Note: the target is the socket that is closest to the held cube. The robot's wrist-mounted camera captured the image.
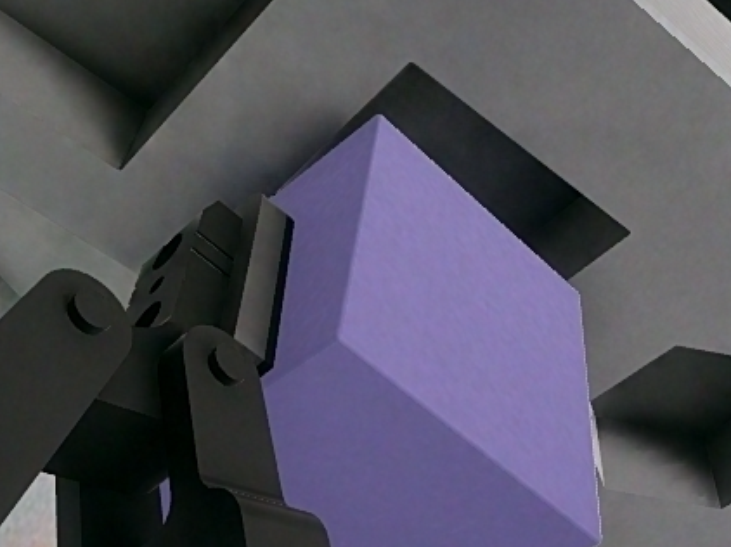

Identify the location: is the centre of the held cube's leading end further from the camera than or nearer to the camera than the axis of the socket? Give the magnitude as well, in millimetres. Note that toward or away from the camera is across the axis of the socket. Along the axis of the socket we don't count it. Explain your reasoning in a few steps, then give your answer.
Leading end at [379, 279], socket at [424, 236]
Gap along the axis ≈ 3.7 mm
Pushed straight in, it lands at [380, 265]
Its miss has a component of 31.7 px further from the camera
Scale that way ≈ 4.26 px/mm
Offset = 31.7 / 4.26 = 7.4 mm
So: Further, 7.4 mm
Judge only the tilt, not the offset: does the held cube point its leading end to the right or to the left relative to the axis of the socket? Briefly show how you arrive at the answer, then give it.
Leading end at [379, 279]
50 mm back along its center line: [343, 520]
If it were straight, that would be at [355, 523]
The difference has a component of 12.4 px to the left
At about 7.24 px/mm, that's 12.4 / 7.24 = 1.7 mm
Its back end leans asin(1.7 / 50) = 2° that way, so its leading end points to the right
So: Right
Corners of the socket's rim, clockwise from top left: [225, 240], [411, 60], [632, 232], [435, 378]
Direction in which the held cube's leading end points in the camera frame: [0.11, -0.56, 0.82]
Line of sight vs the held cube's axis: 42°
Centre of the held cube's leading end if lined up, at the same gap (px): [424, 250]
